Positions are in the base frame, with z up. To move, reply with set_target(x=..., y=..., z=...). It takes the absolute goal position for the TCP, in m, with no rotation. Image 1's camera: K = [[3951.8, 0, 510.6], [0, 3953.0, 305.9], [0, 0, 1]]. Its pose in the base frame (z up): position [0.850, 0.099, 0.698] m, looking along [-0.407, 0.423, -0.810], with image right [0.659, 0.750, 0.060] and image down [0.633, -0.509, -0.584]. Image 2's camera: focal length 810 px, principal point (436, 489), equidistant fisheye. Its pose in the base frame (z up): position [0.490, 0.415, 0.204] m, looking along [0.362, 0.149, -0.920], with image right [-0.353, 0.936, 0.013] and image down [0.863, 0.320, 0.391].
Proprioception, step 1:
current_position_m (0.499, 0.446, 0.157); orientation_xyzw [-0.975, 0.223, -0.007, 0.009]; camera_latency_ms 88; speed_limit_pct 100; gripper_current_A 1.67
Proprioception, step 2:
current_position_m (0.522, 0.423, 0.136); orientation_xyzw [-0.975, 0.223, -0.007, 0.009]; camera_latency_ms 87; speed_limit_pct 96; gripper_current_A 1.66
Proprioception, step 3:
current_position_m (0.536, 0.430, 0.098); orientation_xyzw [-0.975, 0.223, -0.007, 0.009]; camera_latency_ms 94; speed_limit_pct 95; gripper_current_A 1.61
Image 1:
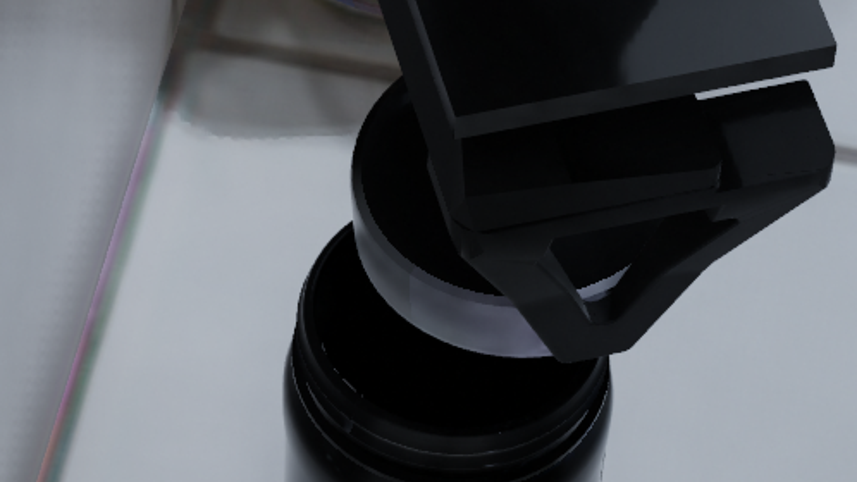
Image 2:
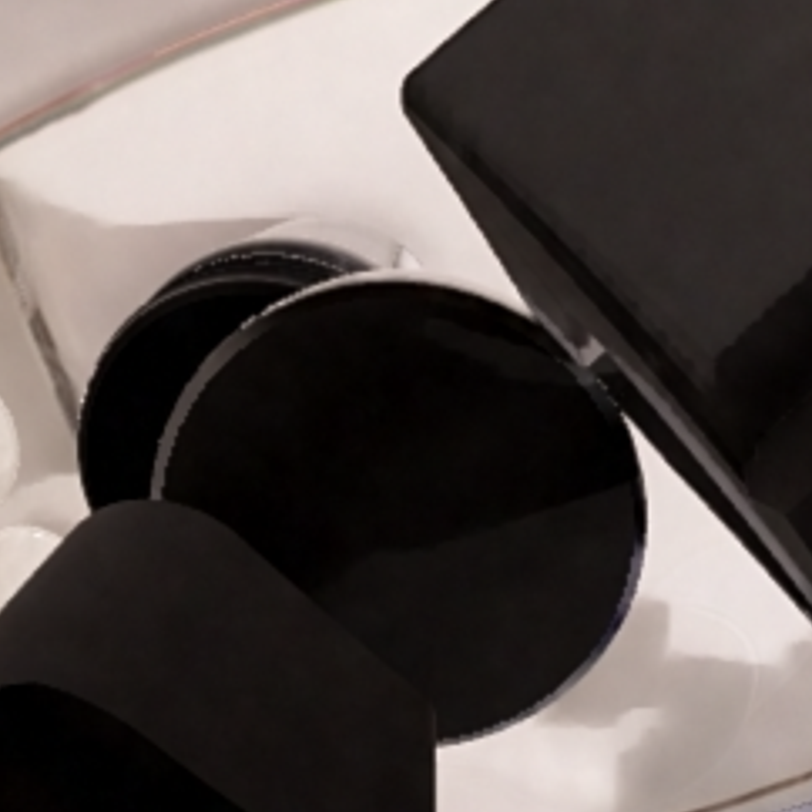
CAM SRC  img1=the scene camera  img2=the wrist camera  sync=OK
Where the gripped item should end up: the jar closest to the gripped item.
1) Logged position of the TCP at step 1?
(0.499, 0.446, 0.157)
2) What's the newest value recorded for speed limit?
95%
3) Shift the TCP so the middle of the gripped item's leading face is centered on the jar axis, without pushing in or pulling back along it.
set_target(x=0.542, y=0.408, z=0.098)
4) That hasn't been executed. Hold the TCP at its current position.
set_target(x=0.536, y=0.430, z=0.098)
